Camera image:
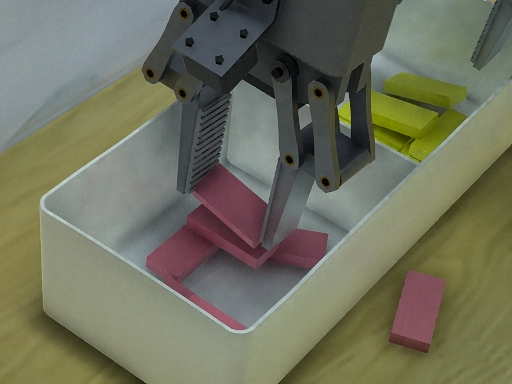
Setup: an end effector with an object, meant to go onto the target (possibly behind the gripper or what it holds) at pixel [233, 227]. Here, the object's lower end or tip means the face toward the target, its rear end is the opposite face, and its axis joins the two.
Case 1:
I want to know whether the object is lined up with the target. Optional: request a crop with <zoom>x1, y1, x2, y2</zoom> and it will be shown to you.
<zoom>140, 130, 320, 310</zoom>
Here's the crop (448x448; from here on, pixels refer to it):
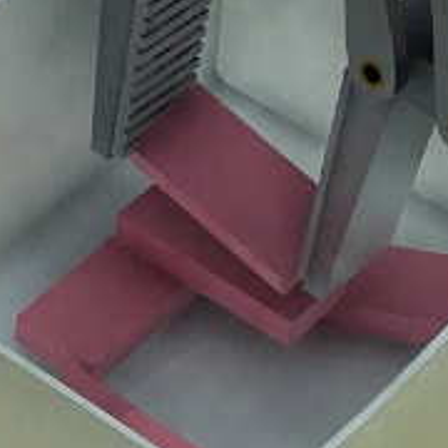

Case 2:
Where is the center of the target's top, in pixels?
[232, 241]

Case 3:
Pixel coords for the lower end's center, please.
[241, 196]

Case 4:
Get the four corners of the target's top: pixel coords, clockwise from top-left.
[114, 213], [176, 163], [351, 270], [292, 324]

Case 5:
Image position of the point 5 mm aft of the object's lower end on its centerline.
[239, 183]

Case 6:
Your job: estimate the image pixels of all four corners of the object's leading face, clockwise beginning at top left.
[129, 161], [201, 100], [355, 232], [282, 296]

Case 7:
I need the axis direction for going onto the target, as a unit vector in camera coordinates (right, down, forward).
[-0.11, 0.72, 0.68]

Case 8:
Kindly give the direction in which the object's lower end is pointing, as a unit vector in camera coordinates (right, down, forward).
[0.08, 0.52, 0.85]

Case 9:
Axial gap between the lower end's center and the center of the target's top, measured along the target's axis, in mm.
13.2 mm

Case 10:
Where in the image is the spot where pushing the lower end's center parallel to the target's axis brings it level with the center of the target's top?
[234, 242]

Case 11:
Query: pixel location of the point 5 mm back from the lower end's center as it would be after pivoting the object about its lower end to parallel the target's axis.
[243, 178]

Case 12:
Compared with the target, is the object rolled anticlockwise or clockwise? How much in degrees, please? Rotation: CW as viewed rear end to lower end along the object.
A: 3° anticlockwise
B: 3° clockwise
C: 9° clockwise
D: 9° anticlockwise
C

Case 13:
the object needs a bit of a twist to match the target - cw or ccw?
ccw

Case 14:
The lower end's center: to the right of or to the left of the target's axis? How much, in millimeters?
right, 0.4 mm

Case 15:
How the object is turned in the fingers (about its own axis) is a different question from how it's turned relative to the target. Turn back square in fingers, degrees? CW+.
-8°

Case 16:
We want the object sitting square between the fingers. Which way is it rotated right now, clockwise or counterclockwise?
Right now it's rotated clockwise, by 8°.

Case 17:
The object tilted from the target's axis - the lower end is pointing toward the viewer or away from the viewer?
away

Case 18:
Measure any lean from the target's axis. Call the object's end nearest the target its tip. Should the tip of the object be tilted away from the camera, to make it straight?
No
